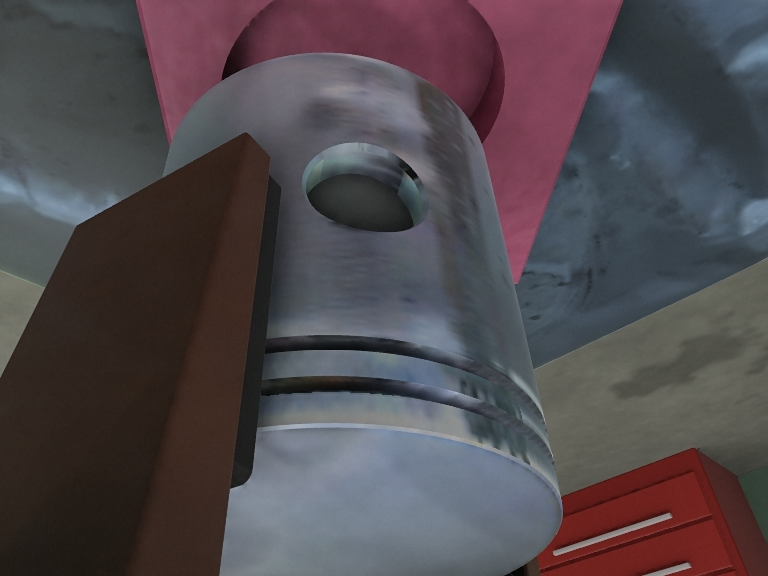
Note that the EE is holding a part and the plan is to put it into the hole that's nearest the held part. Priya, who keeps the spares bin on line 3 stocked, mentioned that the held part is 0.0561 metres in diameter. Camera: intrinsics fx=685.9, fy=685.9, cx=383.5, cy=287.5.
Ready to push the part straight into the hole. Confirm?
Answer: No. Swing the part's rear end 4° right and 4° to the far side, pivoting on its leading end. Shift the part 9 mm right and 1 mm to the far side. Then slide it straight in.
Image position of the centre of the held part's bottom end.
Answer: (330, 196)
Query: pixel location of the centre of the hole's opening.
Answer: (365, 106)
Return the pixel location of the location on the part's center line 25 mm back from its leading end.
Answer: (329, 305)
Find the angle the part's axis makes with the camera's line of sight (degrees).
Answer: 42
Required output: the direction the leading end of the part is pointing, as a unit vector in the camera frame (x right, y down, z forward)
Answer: [-0.05, -0.76, 0.65]
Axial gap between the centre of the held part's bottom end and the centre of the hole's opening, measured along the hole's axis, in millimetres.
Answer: 25 mm
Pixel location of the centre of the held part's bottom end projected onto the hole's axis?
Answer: (380, 195)
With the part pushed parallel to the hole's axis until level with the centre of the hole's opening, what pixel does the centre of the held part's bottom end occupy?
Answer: (320, 106)
